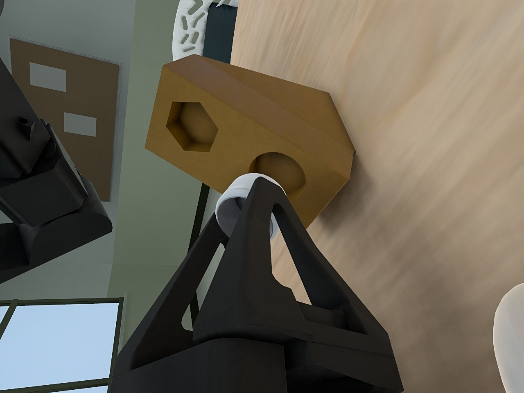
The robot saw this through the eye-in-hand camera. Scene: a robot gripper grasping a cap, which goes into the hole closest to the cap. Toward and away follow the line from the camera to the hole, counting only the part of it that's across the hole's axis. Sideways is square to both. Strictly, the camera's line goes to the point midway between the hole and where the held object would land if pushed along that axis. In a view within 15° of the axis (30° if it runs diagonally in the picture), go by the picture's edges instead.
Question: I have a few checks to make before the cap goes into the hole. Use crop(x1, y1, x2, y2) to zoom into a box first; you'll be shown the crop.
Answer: crop(180, 110, 300, 230)
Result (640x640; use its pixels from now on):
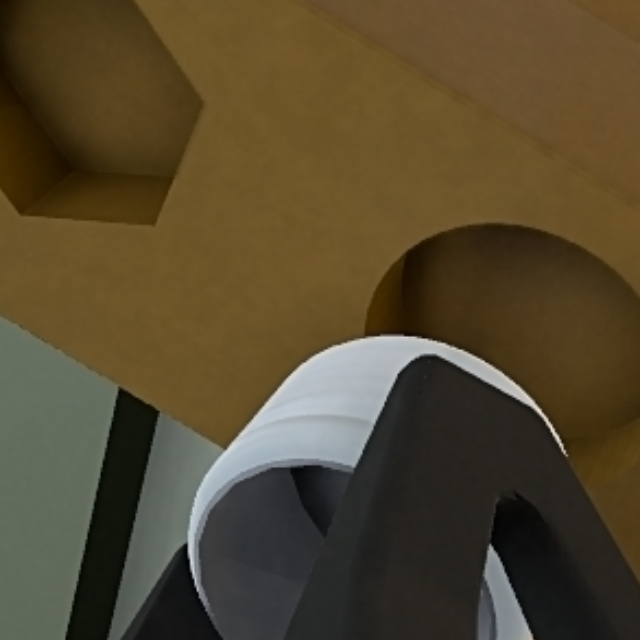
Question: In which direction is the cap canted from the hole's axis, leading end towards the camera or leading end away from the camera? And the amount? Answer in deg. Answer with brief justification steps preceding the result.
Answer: Leading end at (425, 472)
10 mm back along its center line: (388, 527)
If it were straight, that would be at (392, 531)
The difference has a component of 1.6 px towards the camera
At about 7.95 px/mm, that's 1.6 / 7.95 = 0.2 mm
Its tail end leans asin(0.2 / 10) = 1° that way, so its leading end points away from the camera
Final answer: away, 1 degree
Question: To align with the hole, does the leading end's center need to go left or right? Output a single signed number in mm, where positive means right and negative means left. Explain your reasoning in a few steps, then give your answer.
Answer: Leading end at (425, 472), hole at (512, 367)
Gap along the axis ≈ 23.6 mm
Pushed straight in, it lands at (491, 354)
Its miss has a component of 25.0 px left
Scale that way ≈ 9.05 px/mm
Offset = 25.0 / 9.05 = 2.8 mm
Final answer: 2.8
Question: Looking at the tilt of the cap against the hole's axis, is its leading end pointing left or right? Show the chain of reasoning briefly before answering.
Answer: Leading end at (425, 472)
10 mm back along its center line: (388, 527)
If it were straight, that would be at (392, 531)
The difference has a component of 4.8 px left
At about 10.64 px/mm, that's 4.8 / 10.64 = 0.5 mm
Its tail end leans asin(0.5 / 10) = 3° that way, so its leading end points right
Final answer: right
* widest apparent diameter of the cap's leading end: 320 px
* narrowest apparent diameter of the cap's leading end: 250 px
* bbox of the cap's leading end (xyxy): [278, 329, 579, 602]
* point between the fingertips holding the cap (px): (351, 480)
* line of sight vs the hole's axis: 35 degrees
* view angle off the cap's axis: 38 degrees
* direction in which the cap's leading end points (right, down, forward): [0.34, -0.51, 0.79]
